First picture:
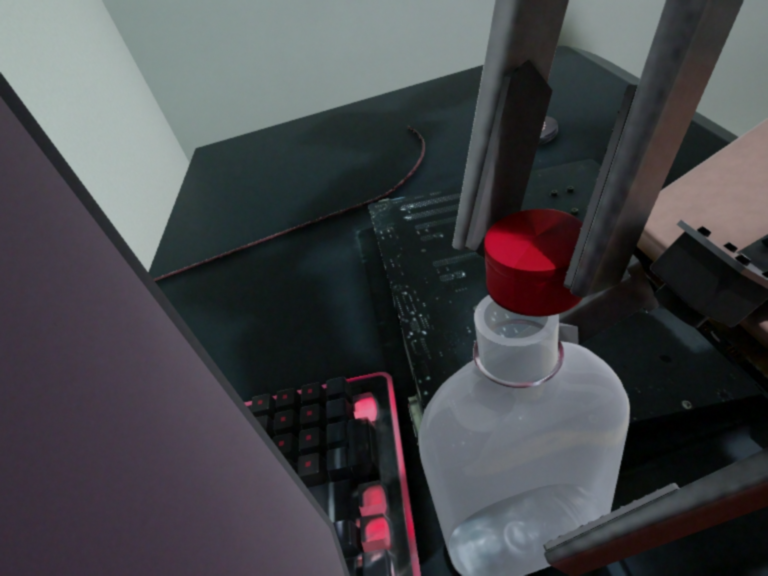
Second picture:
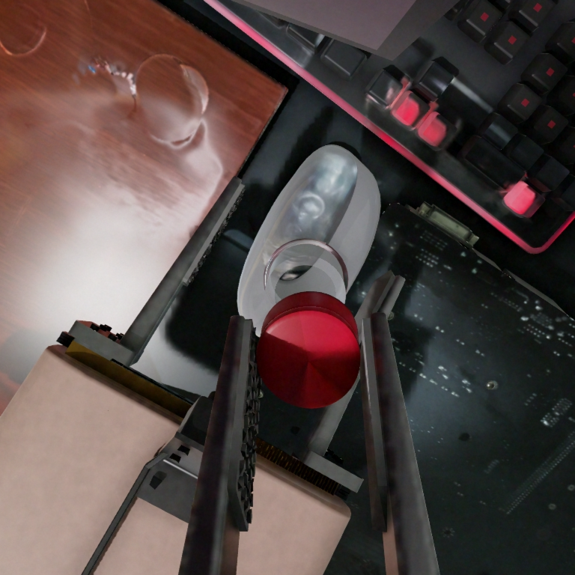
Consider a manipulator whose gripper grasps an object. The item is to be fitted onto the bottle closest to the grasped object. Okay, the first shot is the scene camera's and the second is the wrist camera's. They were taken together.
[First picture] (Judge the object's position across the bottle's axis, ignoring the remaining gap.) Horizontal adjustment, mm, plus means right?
-6 mm

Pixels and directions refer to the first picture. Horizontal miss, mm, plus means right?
6 mm

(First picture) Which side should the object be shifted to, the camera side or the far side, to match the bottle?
The camera side, 11 mm.

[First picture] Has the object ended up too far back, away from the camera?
Yes

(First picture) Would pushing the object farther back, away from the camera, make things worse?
Yes
